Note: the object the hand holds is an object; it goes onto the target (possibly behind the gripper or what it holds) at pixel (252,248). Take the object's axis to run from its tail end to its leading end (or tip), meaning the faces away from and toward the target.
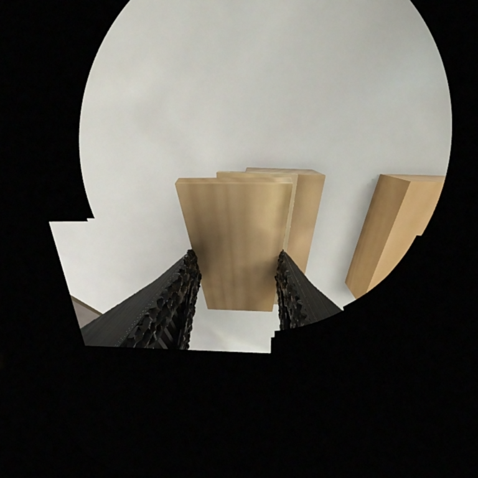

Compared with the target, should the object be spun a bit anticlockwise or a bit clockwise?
clockwise

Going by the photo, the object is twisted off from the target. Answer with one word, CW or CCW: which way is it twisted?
CCW

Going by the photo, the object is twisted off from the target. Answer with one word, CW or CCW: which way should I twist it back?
CW

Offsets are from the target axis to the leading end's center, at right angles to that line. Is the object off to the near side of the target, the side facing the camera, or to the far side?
near

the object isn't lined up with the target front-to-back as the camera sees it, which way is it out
forward, toward the camera

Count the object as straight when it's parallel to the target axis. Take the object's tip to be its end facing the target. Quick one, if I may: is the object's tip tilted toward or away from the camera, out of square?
Toward

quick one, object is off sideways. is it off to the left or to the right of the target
to the left

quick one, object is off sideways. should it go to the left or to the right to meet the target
to the right
